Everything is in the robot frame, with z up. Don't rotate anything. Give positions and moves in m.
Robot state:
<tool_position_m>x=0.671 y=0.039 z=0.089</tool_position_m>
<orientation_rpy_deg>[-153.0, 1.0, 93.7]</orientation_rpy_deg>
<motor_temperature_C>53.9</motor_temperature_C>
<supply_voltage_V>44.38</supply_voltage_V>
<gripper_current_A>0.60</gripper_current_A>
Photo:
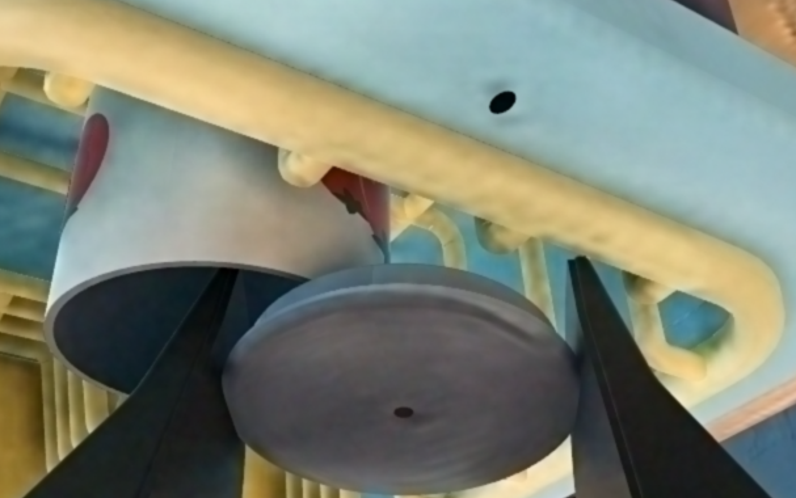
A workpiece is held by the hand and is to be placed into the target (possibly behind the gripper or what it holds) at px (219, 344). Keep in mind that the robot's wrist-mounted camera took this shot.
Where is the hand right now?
x=0.671 y=0.039 z=0.089

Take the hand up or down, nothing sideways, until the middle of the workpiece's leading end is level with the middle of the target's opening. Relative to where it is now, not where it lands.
x=0.000 y=0.000 z=-0.004

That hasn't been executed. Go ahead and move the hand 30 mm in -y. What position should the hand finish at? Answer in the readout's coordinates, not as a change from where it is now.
x=0.671 y=0.009 z=0.089
